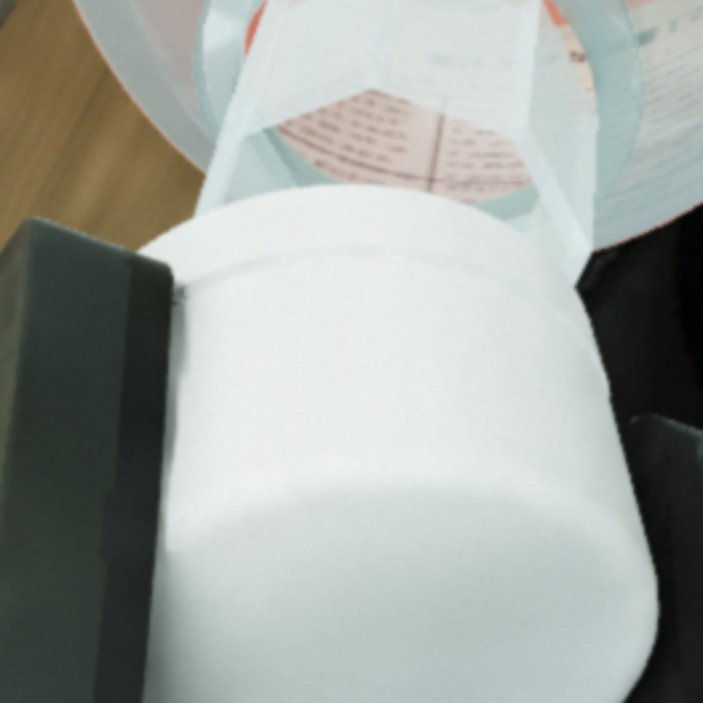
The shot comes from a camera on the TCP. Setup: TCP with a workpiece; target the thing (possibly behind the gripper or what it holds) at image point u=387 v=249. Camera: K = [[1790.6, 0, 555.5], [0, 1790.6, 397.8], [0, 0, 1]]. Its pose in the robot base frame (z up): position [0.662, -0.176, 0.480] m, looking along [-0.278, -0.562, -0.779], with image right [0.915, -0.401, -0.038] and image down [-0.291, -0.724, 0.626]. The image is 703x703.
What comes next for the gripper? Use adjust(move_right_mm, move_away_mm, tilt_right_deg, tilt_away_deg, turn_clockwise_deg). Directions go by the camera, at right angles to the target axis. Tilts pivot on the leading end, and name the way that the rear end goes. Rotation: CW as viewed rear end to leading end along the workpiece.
adjust(1.4, -1.9, -13, -3, 0)
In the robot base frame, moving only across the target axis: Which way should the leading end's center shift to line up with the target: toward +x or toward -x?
+x
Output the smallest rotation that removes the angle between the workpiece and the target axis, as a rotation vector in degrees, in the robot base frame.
[-10, -9, 0]
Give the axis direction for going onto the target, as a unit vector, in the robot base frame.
[0.00, 0.00, -1.00]
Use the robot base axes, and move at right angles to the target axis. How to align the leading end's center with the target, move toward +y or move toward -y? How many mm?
1 mm +y
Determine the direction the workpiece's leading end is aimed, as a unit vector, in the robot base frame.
[-0.15, 0.18, -0.97]
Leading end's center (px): (333, 393)
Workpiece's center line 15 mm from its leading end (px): (357, 590)
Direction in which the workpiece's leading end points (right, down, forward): [-0.17, -0.69, 0.70]
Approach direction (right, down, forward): [0.04, -0.63, 0.78]
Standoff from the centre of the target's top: 13 mm
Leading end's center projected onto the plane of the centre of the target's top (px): (360, 268)
